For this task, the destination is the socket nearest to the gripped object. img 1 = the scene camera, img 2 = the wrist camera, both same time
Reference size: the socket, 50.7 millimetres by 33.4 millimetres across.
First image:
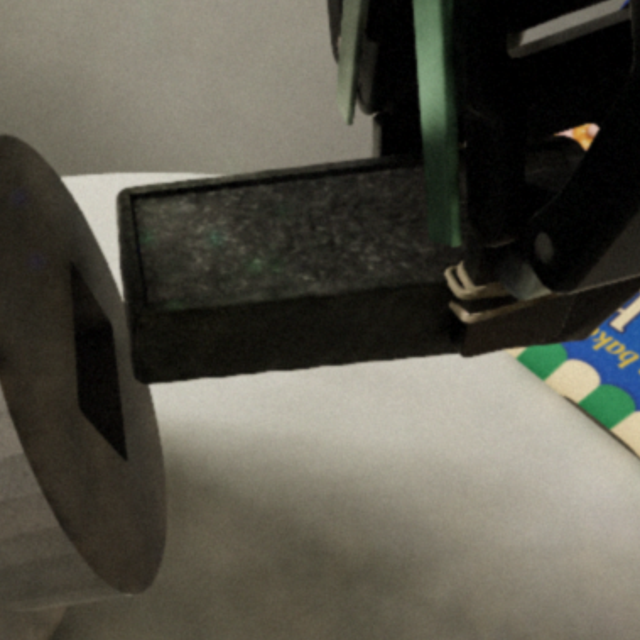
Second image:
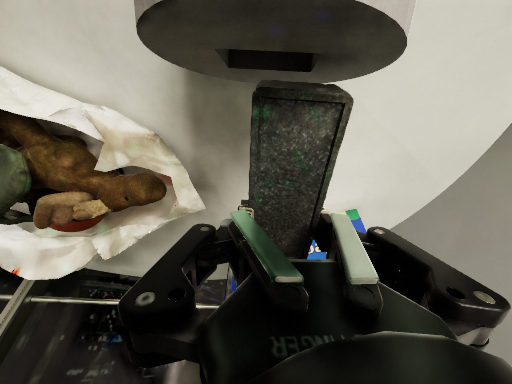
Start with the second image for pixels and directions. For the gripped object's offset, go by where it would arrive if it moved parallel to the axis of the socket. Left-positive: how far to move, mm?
18 mm

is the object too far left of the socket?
no

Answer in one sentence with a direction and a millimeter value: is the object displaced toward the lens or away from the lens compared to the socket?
It is displaced 5 mm toward the lens.

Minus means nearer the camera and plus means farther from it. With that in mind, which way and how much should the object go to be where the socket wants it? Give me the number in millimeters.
+5 mm

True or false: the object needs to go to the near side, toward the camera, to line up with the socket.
False

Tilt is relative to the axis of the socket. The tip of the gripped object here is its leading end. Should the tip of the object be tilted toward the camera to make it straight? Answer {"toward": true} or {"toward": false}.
{"toward": false}

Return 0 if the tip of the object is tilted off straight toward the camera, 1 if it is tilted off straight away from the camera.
0

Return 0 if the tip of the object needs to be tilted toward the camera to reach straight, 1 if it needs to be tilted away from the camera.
1
